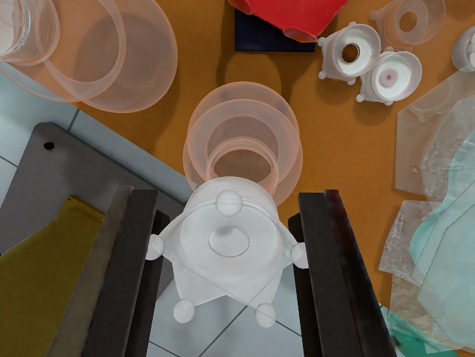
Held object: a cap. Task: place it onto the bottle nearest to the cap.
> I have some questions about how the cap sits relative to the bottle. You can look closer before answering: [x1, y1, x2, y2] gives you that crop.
[120, 60, 330, 270]
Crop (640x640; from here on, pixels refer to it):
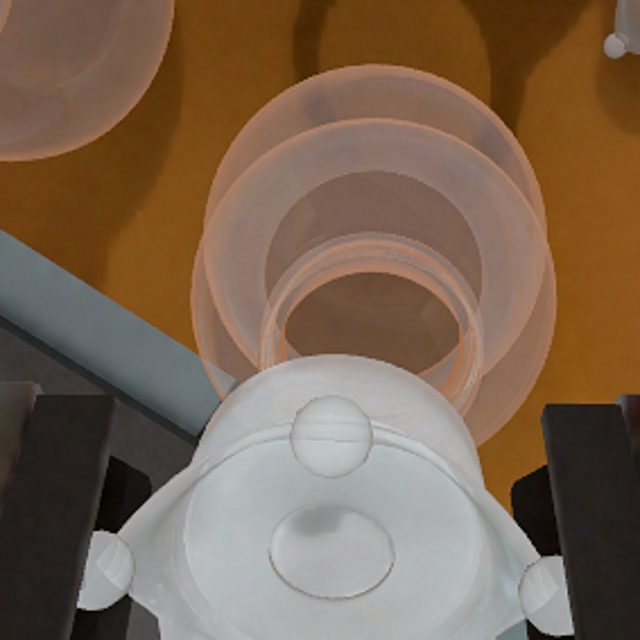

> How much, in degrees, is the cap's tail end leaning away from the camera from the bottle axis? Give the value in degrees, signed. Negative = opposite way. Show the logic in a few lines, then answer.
If it were straight, the cap would be seen about 28° from end-on
It's seen about 34° from end-on
Its tail end leans 34 - 28 = 6° further from the camera, so its leading end points nearer to the camera
So: 6

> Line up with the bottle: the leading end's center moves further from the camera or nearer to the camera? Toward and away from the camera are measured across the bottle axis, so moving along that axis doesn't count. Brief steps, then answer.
Leading end at (337, 483), bottle at (369, 367)
Gap along the axis ≈ 26.4 mm
Pushed straight on, it lands at (345, 408)
Its miss has a component of 42.6 px further from the camera
Scale that way ≈ 5.6 px/mm
Offset = 42.6 / 5.6 = 7.6 mm
So: nearer

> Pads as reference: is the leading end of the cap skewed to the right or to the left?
right

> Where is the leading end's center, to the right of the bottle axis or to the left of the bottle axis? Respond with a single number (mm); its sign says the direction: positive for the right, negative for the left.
-3.5

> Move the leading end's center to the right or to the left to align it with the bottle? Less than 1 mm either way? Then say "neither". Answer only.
right

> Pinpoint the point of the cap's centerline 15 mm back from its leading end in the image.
(331, 554)

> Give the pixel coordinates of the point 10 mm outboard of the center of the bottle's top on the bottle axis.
(368, 389)

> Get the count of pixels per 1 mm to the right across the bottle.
6.0

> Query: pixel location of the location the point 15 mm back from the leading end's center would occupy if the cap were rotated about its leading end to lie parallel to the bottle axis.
(331, 545)

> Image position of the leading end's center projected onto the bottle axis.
(367, 434)

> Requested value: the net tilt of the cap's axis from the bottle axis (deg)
5

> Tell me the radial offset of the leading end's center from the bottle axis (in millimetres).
8.4
